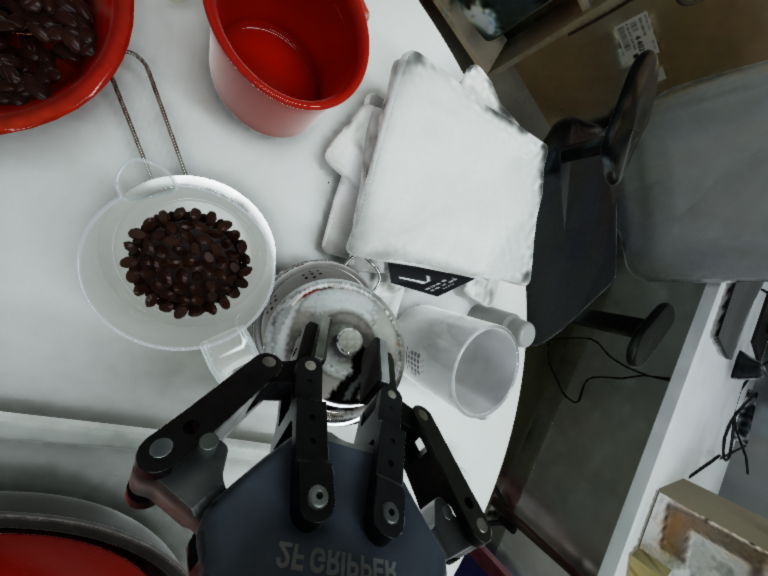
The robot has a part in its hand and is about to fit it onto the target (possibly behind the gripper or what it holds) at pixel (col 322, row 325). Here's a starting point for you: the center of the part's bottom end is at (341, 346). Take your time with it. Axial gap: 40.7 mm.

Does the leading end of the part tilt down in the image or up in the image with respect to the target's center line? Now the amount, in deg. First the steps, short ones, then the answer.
Leading end at (341, 346)
10 mm back along its center line: (346, 343)
If it were straight, that would be at (347, 351)
The difference has a component of 7.0 px up in the image
At about 1.5 px/mm, that's 7.0 / 1.5 = 4.7 mm
Its rear end leans asin(4.7 / 10) = 28° that way, so its leading end points down in the image
So: 28° down

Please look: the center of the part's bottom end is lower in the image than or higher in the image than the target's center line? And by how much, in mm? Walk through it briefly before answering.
Leading end at (341, 346), target at (322, 325)
Gap along the axis ≈ 40.7 mm
Pushed straight on, it lands at (321, 331)
Its miss has a component of 5.6 px down in the image
Scale that way ≈ 1.25 px/mm
Offset = 5.6 / 1.25 = 4.5 mm
So: 4.5 mm lower
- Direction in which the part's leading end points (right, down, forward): [-0.44, 0.35, 0.82]
